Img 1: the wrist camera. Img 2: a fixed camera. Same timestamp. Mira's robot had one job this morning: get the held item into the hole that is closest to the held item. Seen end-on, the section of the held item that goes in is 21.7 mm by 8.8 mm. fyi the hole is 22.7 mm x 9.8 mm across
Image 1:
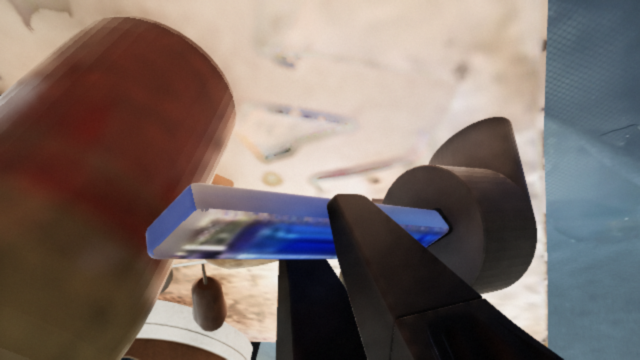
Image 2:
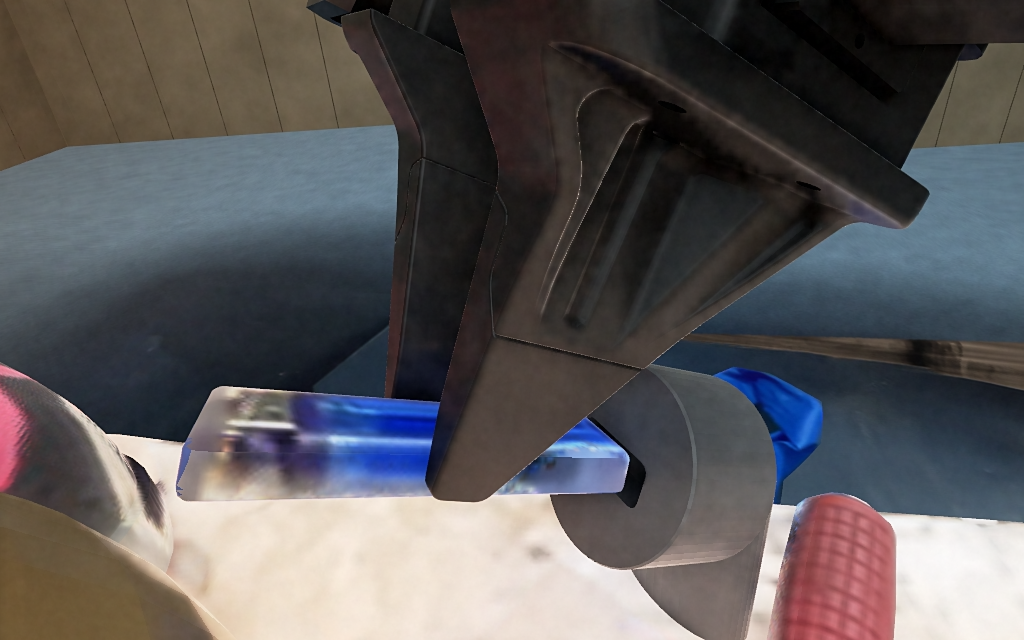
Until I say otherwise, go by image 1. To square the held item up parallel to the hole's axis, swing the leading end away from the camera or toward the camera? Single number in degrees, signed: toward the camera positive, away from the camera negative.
1
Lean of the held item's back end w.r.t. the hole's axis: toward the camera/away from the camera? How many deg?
toward, 1°
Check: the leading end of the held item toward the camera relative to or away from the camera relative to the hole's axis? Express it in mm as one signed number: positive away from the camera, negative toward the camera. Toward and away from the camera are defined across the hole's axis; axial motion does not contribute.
-1.8
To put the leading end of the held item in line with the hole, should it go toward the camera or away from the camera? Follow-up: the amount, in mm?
away, 1.8 mm
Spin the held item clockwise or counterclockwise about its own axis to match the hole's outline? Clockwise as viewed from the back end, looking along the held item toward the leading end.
clockwise
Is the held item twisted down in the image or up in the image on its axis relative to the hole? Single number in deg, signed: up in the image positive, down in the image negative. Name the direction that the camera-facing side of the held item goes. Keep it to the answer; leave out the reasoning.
4
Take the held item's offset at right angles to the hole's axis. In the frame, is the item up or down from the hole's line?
It's down from the line in the frame.
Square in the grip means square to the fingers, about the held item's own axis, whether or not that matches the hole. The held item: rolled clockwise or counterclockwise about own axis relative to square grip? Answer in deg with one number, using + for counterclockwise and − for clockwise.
2
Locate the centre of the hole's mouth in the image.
(423, 232)
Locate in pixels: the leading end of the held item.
(423, 235)
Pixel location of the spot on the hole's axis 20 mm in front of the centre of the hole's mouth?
(378, 235)
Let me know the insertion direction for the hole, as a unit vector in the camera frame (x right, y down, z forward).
[0.83, 0.03, 0.56]
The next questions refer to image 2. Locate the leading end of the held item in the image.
(602, 450)
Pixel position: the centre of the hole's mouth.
(609, 460)
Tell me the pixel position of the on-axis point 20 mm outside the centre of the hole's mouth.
(539, 456)
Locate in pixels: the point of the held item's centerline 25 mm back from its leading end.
(505, 447)
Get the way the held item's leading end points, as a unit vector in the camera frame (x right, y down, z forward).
[0.85, 0.13, 0.51]
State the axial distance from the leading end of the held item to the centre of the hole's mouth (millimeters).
2.1 mm
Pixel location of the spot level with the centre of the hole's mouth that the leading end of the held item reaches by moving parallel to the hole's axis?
(609, 450)
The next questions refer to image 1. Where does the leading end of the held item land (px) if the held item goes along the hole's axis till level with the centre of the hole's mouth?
(428, 235)
